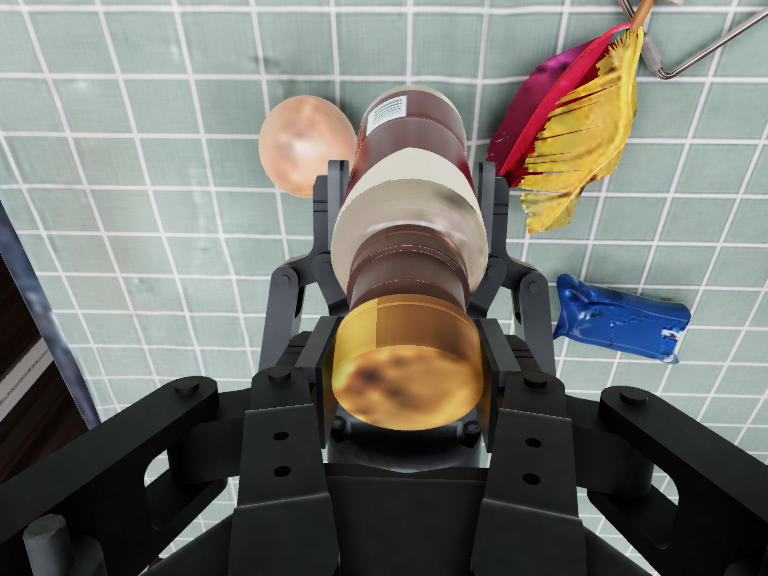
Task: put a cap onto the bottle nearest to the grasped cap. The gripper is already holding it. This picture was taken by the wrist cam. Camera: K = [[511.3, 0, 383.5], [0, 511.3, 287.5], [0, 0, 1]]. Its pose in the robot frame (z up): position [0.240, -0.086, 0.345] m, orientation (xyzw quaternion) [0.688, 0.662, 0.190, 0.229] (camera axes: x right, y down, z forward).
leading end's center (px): [407, 343]
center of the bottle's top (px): [407, 328]
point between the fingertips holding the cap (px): [407, 354]
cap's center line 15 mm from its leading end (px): [407, 388]
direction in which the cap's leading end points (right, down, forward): [0.04, -0.70, 0.71]
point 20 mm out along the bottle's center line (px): [406, 378]
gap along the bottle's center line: 6 mm
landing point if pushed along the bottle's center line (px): [407, 329]
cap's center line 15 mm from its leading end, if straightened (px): [407, 382]
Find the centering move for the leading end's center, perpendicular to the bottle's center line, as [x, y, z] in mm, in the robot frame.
[-0.4, -0.1, 0.0]
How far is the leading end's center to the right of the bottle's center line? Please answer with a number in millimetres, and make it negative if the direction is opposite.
0
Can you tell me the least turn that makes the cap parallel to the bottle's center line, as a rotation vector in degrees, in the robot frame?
[0, -10, 0]
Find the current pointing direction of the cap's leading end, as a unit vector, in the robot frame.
[-0.17, 0.01, -0.99]
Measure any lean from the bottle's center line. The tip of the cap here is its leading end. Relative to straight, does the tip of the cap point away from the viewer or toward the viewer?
toward
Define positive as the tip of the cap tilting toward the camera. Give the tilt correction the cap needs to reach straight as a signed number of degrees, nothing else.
-10
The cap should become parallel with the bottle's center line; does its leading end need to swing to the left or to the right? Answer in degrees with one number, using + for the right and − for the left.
0
